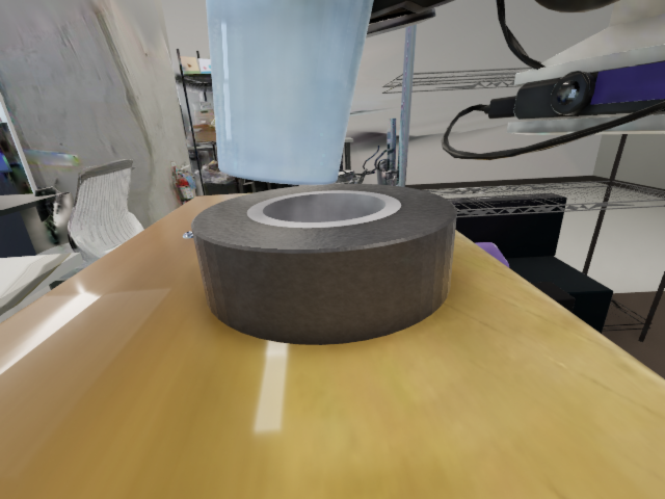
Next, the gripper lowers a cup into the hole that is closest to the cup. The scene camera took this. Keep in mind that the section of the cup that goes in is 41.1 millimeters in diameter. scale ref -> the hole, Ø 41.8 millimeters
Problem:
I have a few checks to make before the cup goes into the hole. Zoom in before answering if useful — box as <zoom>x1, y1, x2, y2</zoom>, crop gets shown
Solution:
<zoom>110, 0, 460, 350</zoom>
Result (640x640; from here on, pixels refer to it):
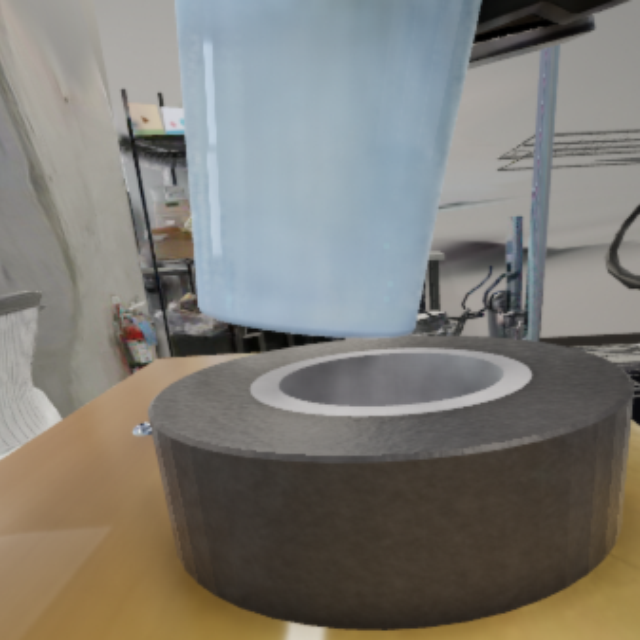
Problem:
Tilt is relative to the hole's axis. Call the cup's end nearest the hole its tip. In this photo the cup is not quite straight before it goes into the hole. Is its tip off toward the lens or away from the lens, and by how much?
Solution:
Toward the lens, 1.6°
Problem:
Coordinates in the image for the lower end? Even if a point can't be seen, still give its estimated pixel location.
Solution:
(309, 321)
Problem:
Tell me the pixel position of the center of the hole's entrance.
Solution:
(391, 375)
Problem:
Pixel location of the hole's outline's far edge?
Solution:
(384, 353)
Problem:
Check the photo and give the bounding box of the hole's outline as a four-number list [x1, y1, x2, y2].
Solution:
[279, 352, 502, 406]
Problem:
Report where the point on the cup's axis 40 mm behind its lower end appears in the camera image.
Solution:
(325, 68)
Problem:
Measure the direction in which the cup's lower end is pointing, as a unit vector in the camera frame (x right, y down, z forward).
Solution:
[-0.11, 0.94, 0.31]
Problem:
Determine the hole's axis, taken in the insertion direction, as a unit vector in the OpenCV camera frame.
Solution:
[0.05, 0.93, 0.36]
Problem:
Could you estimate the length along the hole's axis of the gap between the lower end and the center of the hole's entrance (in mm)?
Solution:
11 mm
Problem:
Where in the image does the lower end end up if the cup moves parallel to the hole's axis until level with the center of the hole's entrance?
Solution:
(315, 380)
